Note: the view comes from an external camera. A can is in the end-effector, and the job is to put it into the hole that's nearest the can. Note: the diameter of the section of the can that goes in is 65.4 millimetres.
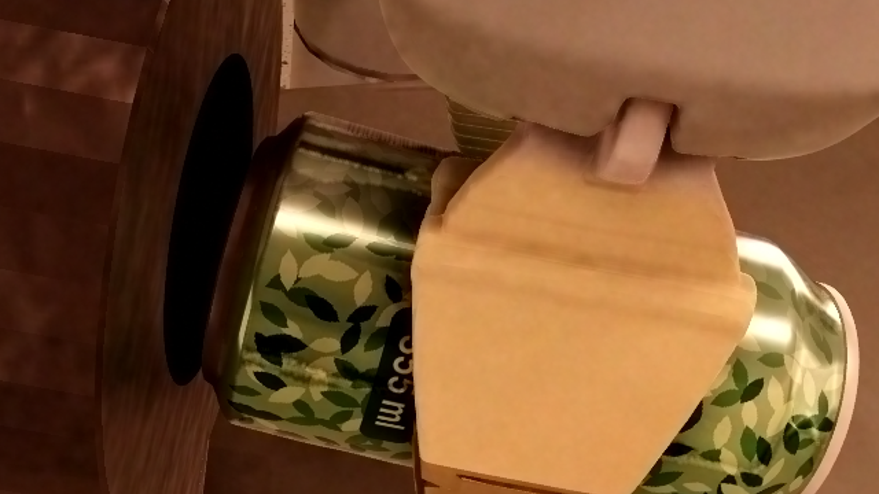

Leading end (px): [235, 258]
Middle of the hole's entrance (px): [214, 223]
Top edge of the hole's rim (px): [243, 57]
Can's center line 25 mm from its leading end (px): [354, 289]
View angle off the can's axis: 84 degrees
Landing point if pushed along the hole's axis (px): [211, 254]
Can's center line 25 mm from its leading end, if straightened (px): [356, 280]
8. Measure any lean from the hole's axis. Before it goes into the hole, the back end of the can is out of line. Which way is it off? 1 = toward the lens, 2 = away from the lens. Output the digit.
2
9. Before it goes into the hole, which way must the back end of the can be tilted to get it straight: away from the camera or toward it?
The back end must be tilted 4° toward the camera.
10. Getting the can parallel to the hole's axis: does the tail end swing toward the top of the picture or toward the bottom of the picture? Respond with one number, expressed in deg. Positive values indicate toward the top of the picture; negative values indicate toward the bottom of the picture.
4
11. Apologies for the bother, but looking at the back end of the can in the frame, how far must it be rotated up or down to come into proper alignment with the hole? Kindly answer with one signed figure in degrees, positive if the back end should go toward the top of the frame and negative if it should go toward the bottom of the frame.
+4°
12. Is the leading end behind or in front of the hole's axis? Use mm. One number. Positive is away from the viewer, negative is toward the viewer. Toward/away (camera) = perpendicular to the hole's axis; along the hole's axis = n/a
2.4
